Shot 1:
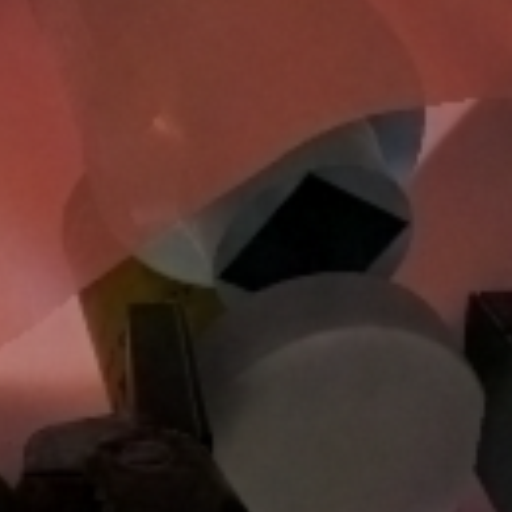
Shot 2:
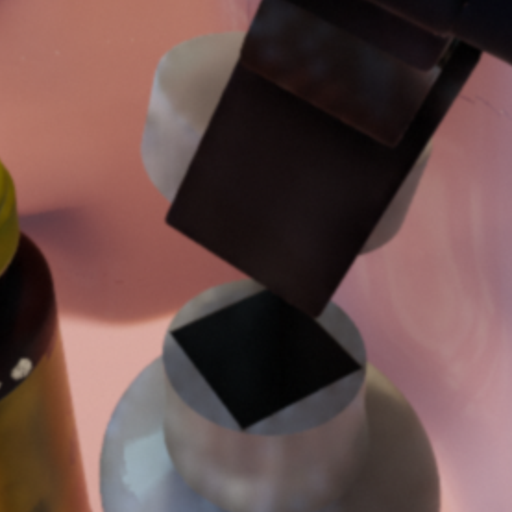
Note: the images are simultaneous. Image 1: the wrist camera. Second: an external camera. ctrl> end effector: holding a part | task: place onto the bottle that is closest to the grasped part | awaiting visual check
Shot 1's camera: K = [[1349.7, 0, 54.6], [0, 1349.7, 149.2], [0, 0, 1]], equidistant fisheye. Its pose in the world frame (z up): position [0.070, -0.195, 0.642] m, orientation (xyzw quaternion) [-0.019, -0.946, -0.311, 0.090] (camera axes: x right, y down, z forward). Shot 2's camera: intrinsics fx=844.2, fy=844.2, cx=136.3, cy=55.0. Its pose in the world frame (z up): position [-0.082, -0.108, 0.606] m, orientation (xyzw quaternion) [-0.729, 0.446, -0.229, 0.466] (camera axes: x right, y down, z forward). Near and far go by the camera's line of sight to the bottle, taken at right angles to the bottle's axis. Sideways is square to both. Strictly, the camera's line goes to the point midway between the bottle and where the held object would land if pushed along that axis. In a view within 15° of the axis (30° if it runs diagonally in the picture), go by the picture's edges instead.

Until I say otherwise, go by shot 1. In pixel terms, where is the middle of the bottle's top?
(315, 251)

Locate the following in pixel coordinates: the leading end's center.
(316, 405)

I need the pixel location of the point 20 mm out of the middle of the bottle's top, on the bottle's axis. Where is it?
(363, 347)

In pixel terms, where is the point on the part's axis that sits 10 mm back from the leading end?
(335, 450)

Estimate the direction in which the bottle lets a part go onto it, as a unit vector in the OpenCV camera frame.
[-0.18, -0.59, 0.79]

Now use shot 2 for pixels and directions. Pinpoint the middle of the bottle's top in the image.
(262, 348)

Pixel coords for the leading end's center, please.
(272, 167)

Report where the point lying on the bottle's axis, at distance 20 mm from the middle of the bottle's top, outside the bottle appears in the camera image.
(260, 246)

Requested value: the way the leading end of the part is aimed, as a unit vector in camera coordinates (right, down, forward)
[-0.16, 0.87, 0.46]

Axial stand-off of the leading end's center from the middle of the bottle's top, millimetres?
27 mm

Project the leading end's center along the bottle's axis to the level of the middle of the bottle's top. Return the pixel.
(273, 307)

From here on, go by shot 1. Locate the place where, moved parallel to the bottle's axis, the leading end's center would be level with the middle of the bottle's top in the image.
(255, 267)

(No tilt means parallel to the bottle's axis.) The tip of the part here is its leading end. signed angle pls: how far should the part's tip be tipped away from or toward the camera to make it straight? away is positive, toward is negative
-14.2°

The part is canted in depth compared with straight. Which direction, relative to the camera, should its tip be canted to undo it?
Toward the camera

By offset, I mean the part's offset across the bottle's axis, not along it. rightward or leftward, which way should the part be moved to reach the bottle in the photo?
rightward

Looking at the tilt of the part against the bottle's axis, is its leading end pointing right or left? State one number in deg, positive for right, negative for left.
0.4

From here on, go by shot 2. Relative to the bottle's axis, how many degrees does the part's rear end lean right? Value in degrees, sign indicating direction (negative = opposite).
14.1

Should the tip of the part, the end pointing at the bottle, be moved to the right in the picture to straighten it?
Yes
